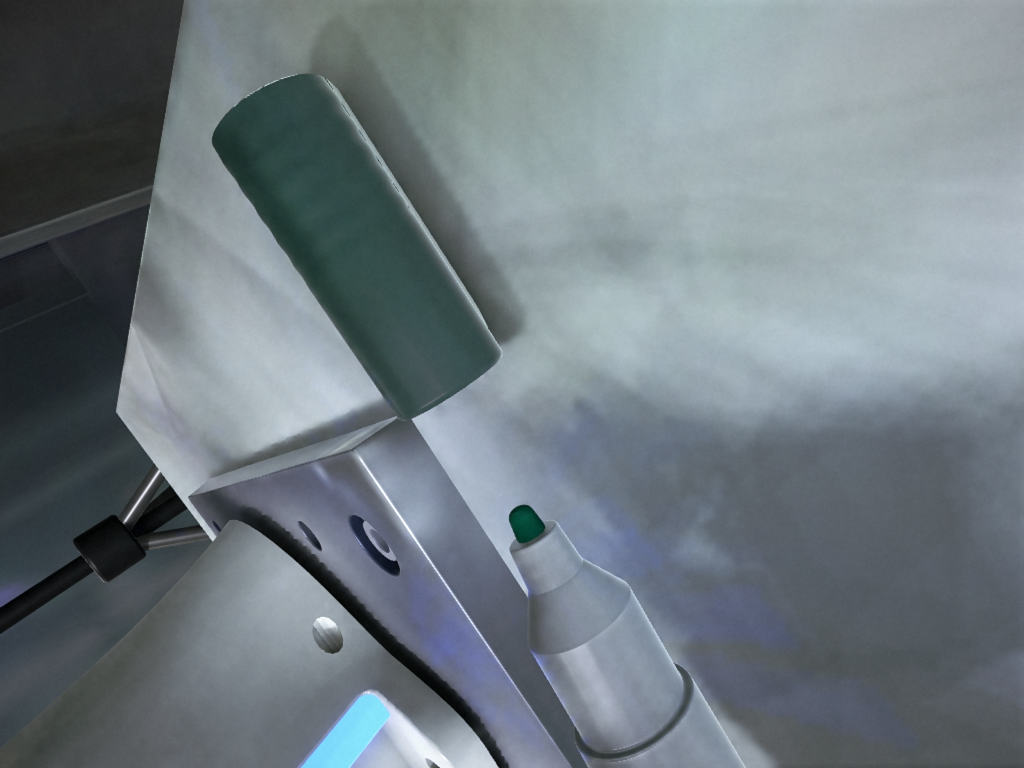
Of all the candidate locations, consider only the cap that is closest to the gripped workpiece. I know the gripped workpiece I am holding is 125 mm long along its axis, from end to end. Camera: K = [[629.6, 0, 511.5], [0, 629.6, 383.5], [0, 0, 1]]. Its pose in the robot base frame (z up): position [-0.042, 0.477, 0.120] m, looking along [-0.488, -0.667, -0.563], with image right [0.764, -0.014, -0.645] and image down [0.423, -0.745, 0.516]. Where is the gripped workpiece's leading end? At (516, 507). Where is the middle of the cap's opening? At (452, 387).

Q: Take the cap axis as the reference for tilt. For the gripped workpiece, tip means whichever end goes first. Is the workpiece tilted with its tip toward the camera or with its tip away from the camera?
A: It's tilted 5° with its tip away from the camera.
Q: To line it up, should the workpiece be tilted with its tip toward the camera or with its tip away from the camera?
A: Tilt it 5° with its tip toward the camera.
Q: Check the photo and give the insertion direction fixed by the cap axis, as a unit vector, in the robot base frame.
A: [-0.68, 0.73, 0.01]
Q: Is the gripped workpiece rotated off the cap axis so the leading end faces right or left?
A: Right
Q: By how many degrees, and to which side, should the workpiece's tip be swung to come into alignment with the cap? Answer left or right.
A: 4 degrees, left
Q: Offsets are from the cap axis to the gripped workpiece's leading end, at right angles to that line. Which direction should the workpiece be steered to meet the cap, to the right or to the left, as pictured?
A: It should be steered to the right.
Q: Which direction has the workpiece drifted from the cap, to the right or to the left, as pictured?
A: It has drifted to the left.
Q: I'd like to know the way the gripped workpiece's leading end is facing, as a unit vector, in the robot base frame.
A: [-0.71, 0.70, -0.09]
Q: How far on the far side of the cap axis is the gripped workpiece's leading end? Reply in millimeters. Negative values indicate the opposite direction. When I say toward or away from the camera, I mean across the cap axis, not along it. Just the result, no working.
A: -10.1
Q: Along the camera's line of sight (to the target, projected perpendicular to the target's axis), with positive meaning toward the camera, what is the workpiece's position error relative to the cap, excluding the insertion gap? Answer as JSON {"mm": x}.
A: {"mm": 10.1}
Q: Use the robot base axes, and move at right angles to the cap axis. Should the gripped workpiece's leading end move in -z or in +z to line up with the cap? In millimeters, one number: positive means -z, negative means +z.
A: 6.5
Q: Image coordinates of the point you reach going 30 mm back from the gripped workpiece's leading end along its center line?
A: (630, 705)
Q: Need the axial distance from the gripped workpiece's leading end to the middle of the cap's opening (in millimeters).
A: 16.1 mm
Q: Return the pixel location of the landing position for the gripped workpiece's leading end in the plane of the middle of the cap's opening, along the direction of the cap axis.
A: (446, 402)
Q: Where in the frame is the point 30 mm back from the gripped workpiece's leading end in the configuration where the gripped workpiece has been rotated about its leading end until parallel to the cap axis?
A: (636, 686)
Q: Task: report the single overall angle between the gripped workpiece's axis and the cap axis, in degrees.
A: 6 degrees
